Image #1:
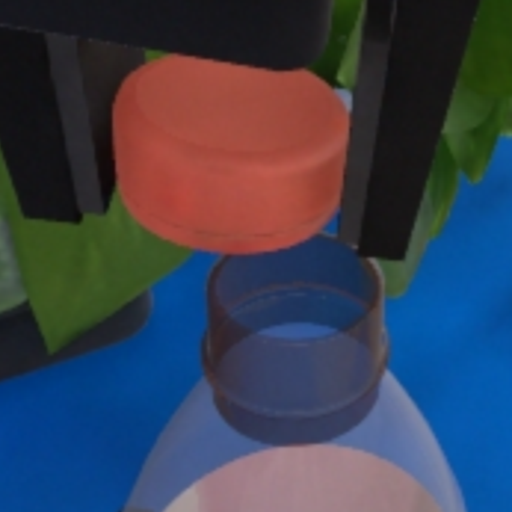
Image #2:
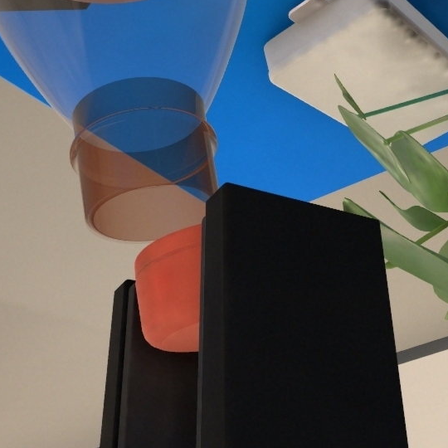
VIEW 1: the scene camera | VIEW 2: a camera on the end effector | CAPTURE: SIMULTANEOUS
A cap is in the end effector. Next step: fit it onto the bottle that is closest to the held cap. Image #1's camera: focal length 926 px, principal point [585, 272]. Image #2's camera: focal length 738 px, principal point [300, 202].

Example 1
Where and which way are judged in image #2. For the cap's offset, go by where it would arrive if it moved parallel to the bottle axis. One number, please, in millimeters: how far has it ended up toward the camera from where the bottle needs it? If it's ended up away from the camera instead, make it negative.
+5.2 mm

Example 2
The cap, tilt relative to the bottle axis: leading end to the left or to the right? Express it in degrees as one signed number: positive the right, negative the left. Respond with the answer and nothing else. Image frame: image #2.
-1

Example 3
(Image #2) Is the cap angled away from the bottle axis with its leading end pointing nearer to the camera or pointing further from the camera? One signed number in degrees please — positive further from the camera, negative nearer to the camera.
-4

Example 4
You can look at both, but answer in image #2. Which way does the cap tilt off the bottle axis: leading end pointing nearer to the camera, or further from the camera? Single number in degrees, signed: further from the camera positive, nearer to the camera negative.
-4

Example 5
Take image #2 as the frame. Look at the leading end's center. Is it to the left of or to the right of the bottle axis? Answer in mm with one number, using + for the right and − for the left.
10.3

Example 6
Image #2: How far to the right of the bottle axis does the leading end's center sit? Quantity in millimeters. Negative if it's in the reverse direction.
10.3
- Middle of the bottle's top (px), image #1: [297, 283]
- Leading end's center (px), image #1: [234, 189]
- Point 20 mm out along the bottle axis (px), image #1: [297, 175]
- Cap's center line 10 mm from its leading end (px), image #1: [236, 129]
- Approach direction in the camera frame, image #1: [-0.20, 0.73, 0.66]
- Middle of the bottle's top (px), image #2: [154, 215]
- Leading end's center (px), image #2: [218, 249]
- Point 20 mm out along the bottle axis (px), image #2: [169, 315]
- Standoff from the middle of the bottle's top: 11.3 mm
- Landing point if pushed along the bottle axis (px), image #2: [208, 193]
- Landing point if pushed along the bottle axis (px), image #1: [237, 248]

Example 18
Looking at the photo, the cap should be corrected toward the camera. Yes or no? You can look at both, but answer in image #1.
Yes

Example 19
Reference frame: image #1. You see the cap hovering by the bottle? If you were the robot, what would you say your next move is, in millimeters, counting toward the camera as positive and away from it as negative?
+8.0 mm

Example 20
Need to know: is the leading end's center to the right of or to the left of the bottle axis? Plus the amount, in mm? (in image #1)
Left, 8.3 mm

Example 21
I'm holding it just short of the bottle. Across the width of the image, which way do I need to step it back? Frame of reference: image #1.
To the right.
